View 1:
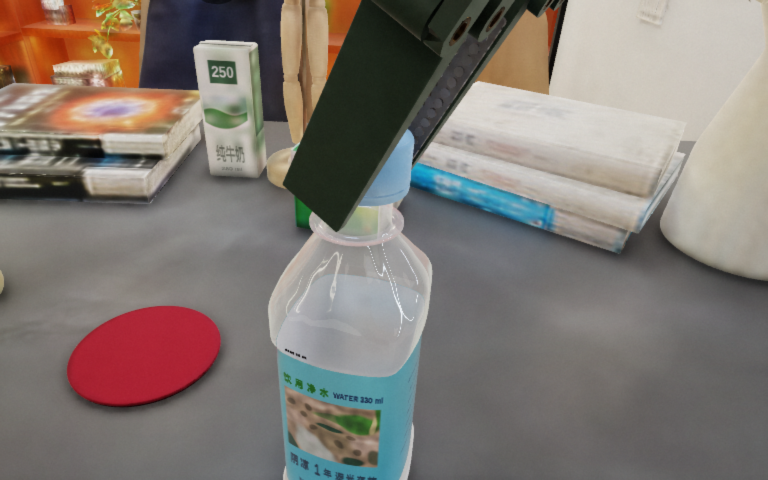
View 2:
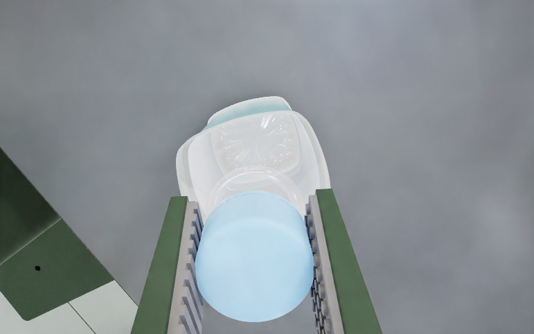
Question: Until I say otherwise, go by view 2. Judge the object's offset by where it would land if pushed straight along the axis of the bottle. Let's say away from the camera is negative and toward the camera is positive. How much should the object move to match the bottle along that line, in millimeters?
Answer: +2.3 mm
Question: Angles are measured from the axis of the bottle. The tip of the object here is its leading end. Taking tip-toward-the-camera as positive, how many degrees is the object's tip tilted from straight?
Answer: 3 degrees
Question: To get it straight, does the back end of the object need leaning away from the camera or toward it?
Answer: Toward the camera
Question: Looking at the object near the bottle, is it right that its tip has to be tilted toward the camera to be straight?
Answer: No
